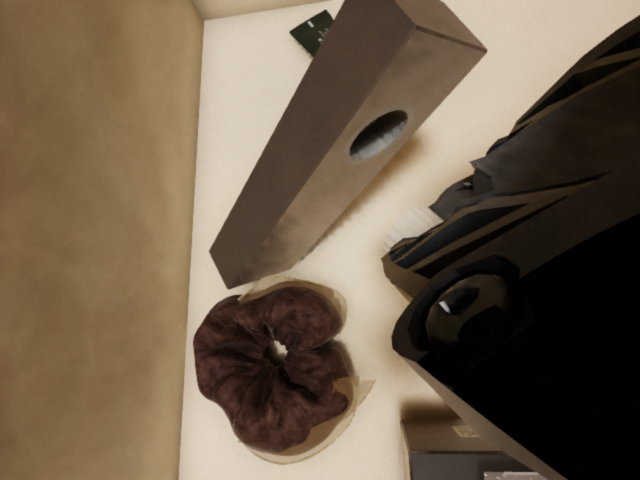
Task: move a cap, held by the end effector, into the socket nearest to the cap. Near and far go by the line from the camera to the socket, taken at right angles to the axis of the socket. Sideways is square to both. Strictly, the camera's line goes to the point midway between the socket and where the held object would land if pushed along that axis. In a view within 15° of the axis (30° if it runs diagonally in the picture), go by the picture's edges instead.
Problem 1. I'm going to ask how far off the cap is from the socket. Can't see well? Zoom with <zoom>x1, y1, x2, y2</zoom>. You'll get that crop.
<zoom>220, 80, 470, 330</zoom>
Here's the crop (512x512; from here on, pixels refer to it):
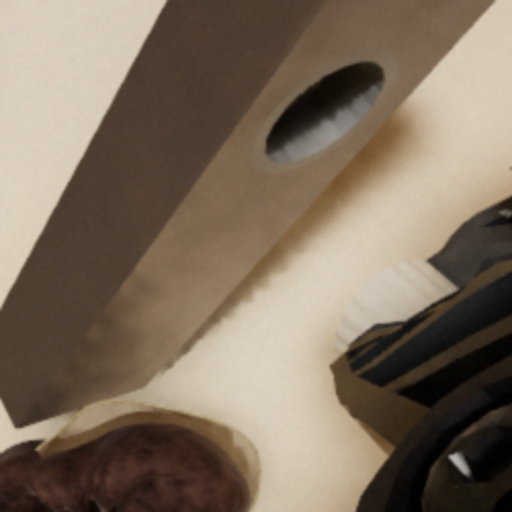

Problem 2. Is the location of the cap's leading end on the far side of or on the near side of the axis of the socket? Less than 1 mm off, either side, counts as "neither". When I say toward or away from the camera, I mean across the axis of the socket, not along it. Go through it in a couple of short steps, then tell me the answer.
Leading end at (386, 315), socket at (324, 115)
Gap along the axis ≈ 27.9 mm
Pushed straight in, it lands at (264, 139)
Its miss has a component of 17.9 px to the near side
Scale that way ≈ 3.29 px/mm
Offset = 17.9 / 3.29 = 5.4 mm
Answer: near side

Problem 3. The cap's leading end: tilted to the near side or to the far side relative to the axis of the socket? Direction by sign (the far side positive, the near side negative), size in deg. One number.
22
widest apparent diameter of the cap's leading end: 133 px
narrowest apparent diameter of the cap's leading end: 70 px
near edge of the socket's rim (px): (308, 87)
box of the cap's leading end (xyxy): [334, 259, 436, 368]
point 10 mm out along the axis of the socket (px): (366, 173)
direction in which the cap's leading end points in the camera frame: [-0.51, -0.56, 0.66]
